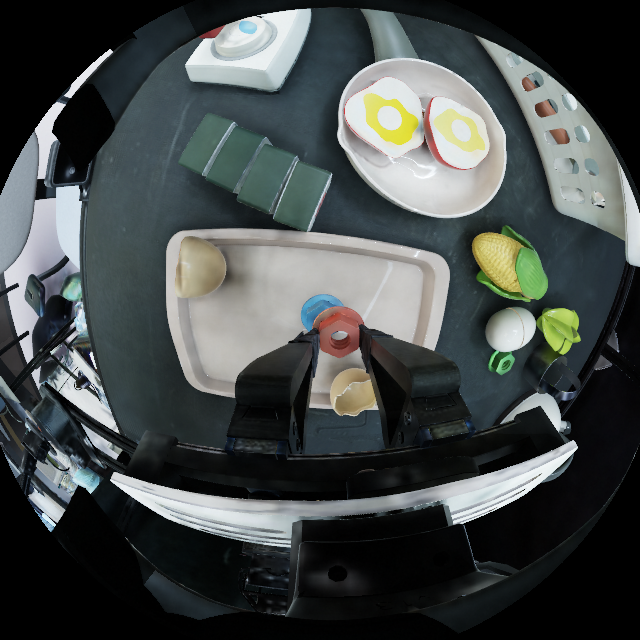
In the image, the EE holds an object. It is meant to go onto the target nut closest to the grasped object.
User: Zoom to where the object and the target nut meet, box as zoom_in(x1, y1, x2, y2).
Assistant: zoom_in(280, 270, 380, 370)
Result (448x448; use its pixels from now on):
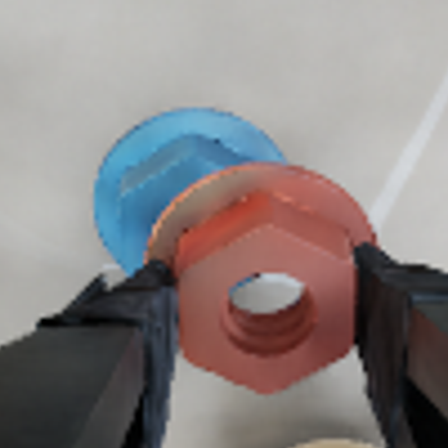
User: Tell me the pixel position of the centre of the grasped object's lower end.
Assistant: (262, 269)
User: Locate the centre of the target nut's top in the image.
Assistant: (195, 235)
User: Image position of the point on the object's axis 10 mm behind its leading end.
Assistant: (266, 304)
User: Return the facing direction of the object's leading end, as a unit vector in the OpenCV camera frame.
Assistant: [0.02, -0.44, 0.90]
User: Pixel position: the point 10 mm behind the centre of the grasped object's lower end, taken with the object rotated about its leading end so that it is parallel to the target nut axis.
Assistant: (267, 302)
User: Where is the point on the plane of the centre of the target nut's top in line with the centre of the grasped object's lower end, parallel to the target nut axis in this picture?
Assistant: (256, 226)
